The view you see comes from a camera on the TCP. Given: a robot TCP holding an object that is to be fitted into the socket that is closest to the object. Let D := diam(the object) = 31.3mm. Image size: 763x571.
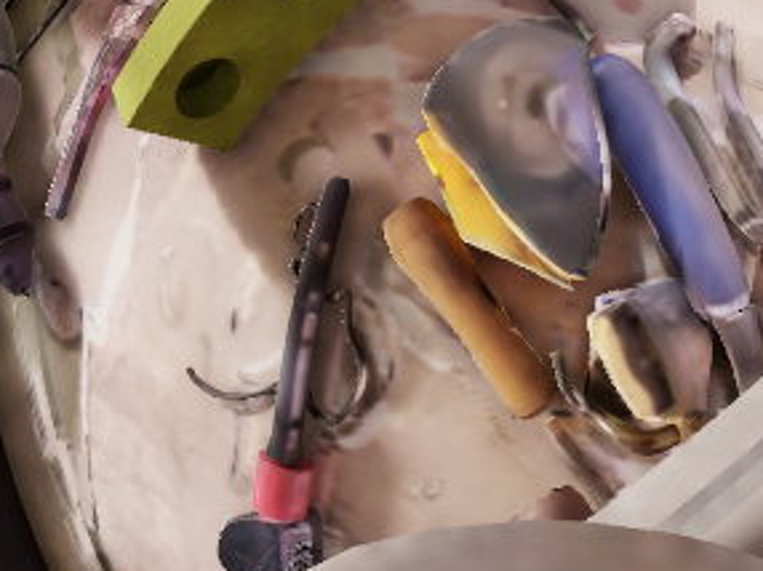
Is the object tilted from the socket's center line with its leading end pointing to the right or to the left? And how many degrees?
right, 3°
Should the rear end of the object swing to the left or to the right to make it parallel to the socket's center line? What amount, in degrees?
right, 3°
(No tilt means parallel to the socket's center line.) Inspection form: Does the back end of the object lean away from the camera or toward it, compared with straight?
The back end leans 16° toward the camera.
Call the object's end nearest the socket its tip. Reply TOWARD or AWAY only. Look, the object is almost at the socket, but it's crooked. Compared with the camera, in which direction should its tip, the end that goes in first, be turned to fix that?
TOWARD
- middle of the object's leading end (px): [530, 507]
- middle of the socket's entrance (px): [208, 89]
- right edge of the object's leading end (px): [563, 482]
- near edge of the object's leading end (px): [527, 501]
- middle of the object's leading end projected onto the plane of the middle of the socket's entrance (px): [220, 80]
